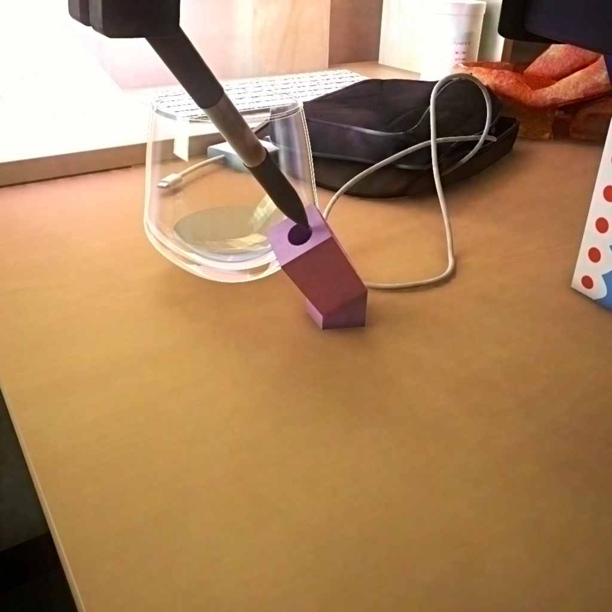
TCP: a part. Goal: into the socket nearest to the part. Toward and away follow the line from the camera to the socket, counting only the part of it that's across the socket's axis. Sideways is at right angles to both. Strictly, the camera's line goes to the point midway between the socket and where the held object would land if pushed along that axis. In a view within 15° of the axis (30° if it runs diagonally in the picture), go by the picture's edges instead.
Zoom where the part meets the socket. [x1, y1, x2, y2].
[260, 180, 360, 280]
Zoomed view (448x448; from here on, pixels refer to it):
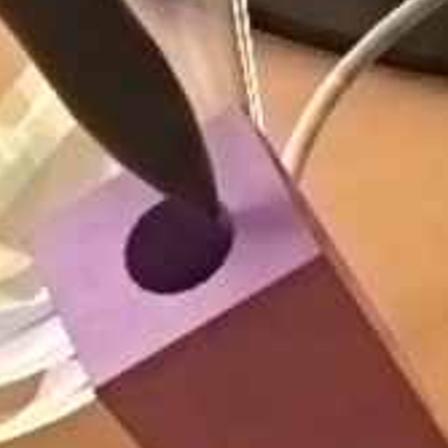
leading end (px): (213, 213)
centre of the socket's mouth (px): (179, 242)
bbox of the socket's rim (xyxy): [124, 192, 234, 294]
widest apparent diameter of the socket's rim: 121 px
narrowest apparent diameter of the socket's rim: 92 px
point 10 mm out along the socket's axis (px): (137, 186)
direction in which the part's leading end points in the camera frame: [0.37, 0.39, 0.84]
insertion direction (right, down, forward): [0.38, 0.43, 0.82]
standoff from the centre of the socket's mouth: 1.7 mm
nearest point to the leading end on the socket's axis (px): (172, 233)
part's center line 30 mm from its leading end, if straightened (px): (82, 26)
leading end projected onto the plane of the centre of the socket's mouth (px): (220, 223)
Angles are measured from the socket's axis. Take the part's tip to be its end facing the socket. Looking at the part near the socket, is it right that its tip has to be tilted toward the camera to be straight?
Yes
